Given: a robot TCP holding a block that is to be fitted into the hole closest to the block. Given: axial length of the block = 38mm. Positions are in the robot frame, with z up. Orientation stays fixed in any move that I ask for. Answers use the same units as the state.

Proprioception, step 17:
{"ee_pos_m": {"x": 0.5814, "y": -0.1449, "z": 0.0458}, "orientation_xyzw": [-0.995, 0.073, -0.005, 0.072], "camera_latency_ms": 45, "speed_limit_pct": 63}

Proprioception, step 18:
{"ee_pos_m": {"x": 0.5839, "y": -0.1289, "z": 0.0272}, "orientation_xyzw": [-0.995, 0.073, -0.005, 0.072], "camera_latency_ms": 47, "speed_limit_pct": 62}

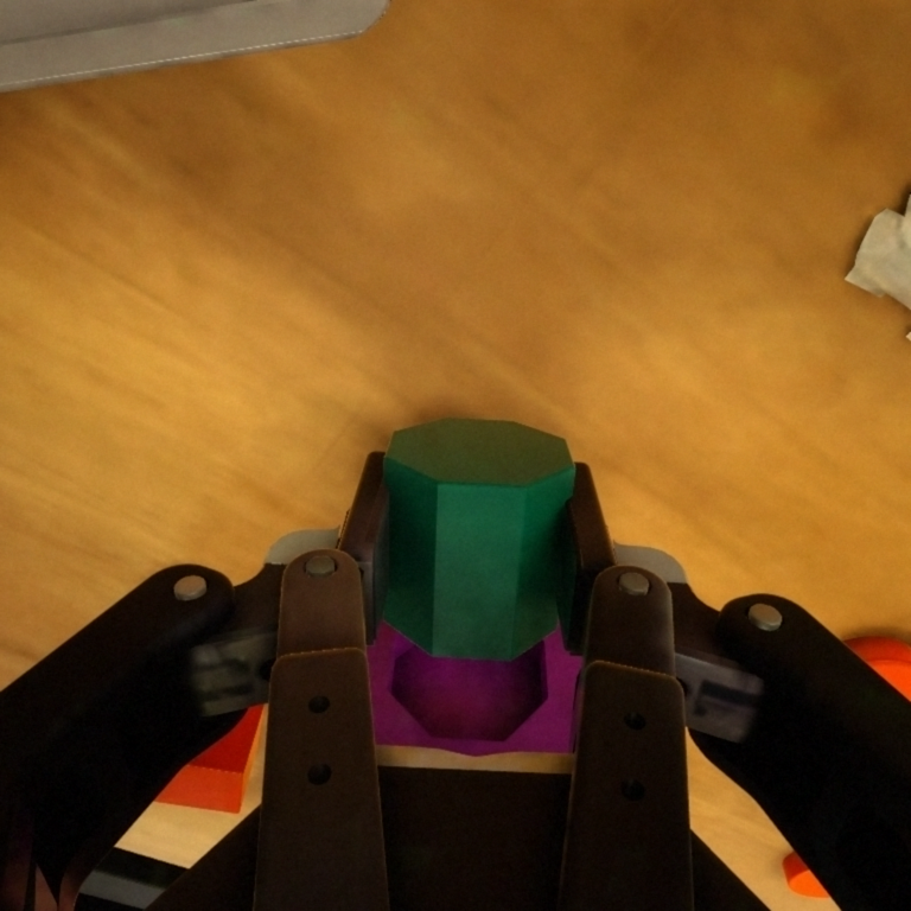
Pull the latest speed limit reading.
62%
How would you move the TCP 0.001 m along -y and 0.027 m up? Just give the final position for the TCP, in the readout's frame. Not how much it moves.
{"x": 0.5839, "y": -0.1299, "z": 0.0542}
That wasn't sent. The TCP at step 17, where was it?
{"x": 0.5814, "y": -0.1449, "z": 0.0458}
